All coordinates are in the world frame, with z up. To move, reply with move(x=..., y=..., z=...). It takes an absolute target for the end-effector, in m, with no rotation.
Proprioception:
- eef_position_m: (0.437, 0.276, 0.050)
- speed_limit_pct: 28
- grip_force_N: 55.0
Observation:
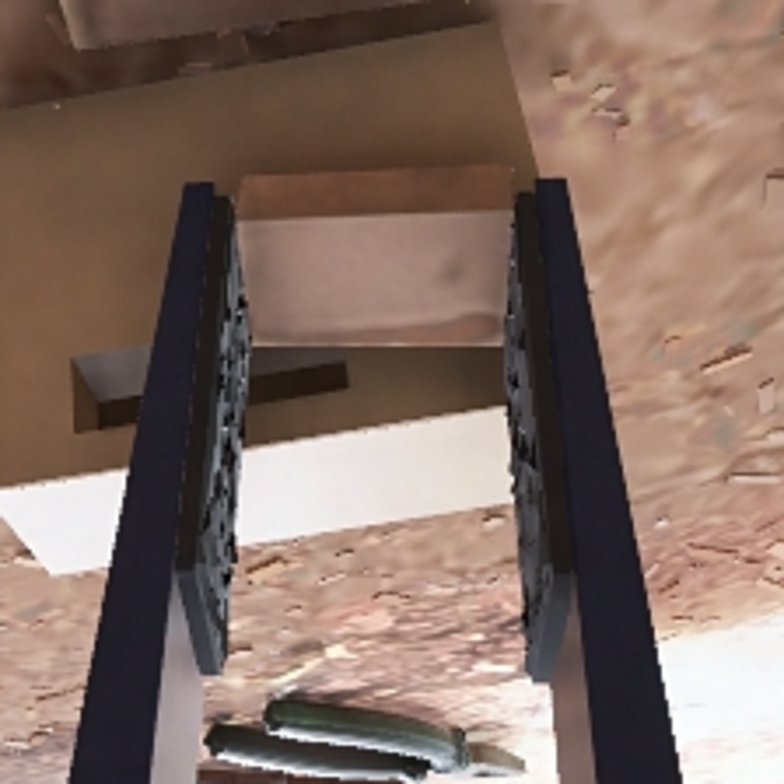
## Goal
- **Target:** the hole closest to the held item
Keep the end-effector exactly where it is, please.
move(x=0.437, y=0.276, z=0.050)
